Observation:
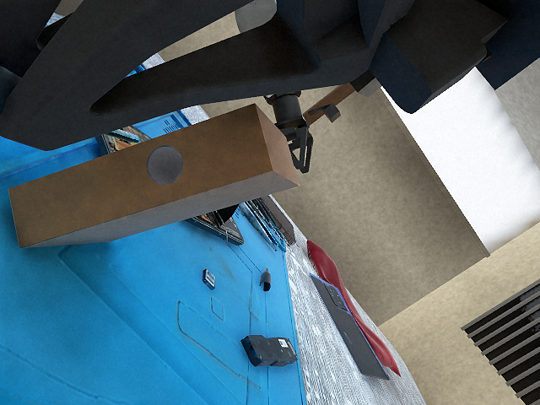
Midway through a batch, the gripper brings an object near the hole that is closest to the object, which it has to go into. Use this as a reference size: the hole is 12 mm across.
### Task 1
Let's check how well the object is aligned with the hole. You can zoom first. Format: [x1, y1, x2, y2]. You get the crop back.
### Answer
[100, 100, 200, 200]
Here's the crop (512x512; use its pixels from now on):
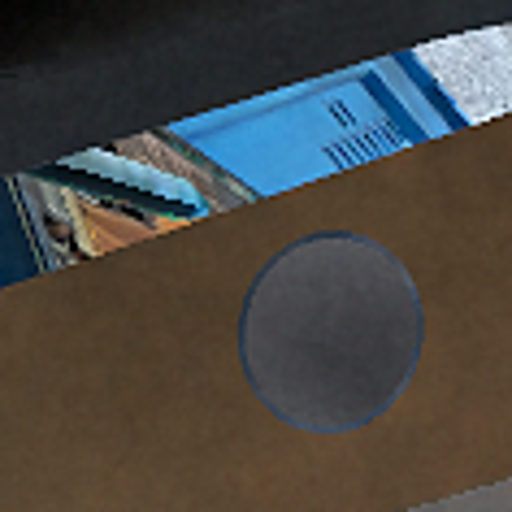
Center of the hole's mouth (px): (329, 331)
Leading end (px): (206, 208)
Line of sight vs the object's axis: 33 deg
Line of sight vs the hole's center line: 29 deg
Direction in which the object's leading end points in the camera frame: [0.23, 0.03, 0.97]
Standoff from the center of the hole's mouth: 15.5 mm
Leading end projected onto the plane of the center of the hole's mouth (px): (336, 256)
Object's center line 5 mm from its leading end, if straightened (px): (156, 190)

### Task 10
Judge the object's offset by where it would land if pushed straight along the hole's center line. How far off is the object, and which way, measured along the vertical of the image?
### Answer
4.8 mm toward the top

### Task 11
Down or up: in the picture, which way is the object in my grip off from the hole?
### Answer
up

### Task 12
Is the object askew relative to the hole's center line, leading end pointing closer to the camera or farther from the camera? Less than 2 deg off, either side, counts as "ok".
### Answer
ok
